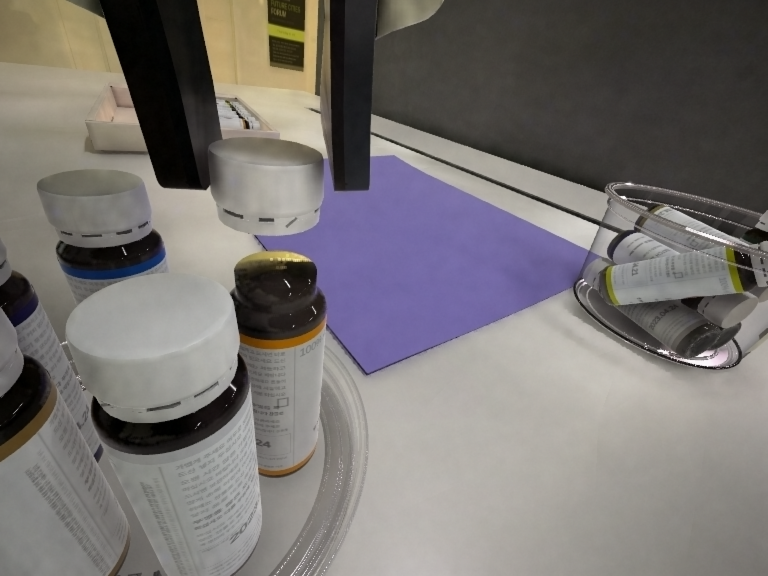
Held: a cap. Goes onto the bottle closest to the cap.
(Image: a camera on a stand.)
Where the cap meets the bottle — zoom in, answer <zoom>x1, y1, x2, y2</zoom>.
<zoom>140, 90, 370, 320</zoom>
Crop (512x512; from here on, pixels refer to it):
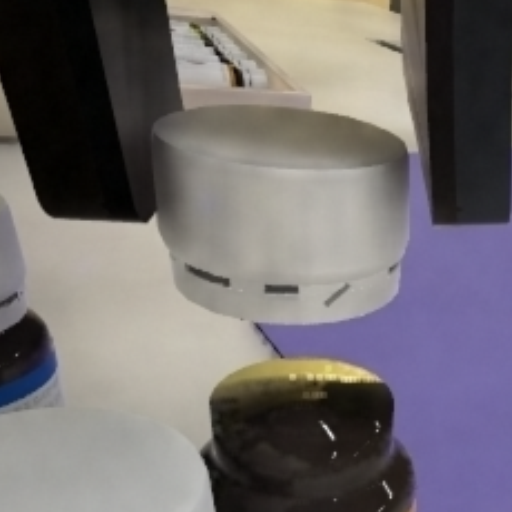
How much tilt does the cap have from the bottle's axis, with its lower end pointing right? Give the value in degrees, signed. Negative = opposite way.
0
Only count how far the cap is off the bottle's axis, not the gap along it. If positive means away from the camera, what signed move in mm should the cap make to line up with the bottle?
-2 mm
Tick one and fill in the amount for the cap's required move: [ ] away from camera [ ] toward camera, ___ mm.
Toward camera, 2 mm
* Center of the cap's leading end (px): (290, 278)
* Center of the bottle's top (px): (304, 399)
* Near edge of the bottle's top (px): (306, 449)
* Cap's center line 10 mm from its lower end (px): (287, 173)
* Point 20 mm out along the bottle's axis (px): (300, 207)
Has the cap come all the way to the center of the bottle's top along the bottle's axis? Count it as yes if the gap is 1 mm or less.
No
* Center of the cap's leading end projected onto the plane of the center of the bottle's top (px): (294, 389)
